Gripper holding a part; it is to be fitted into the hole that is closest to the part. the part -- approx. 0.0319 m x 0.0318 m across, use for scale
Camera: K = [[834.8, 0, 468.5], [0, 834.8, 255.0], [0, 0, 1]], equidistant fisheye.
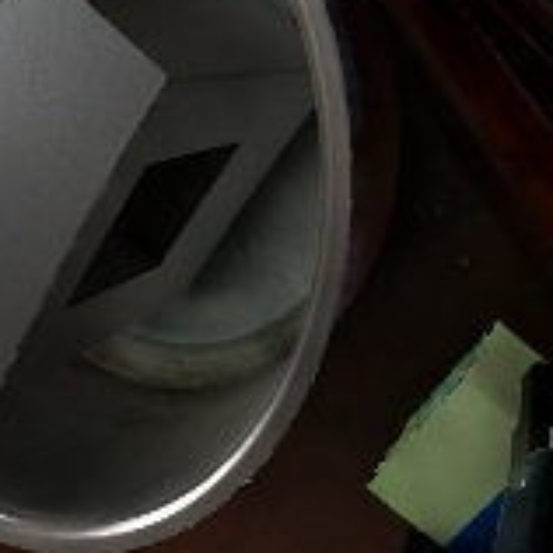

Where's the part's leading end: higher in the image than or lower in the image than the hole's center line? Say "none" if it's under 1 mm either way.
Higher
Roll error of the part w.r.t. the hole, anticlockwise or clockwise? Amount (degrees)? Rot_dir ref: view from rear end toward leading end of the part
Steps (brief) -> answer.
Across its leading end, its midline runs from x=389, y=450 to x=483, y=346
Matched to the hole, that would run from x=389, y=451 to x=483, y=346
So it's rolled about 2° anticlockwise
=> Anticlockwise, 2°
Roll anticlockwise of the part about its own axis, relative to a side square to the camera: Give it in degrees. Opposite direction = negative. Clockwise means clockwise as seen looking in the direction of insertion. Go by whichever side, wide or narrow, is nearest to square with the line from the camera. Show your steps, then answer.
Across its leading end, its midline runs from x=389, y=450 to x=483, y=346
Square to the camera, that would run from x=383, y=461 to x=484, y=340
So it's rolled about 29° anticlockwise
=> +29
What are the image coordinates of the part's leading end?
x=434, y=400
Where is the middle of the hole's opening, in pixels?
x=154, y=222
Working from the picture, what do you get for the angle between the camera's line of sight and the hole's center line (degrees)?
72°
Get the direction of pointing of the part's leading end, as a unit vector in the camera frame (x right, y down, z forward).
[-0.77, -0.64, 0.00]
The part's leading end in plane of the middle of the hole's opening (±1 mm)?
No
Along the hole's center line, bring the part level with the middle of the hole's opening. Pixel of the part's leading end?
x=195, y=190
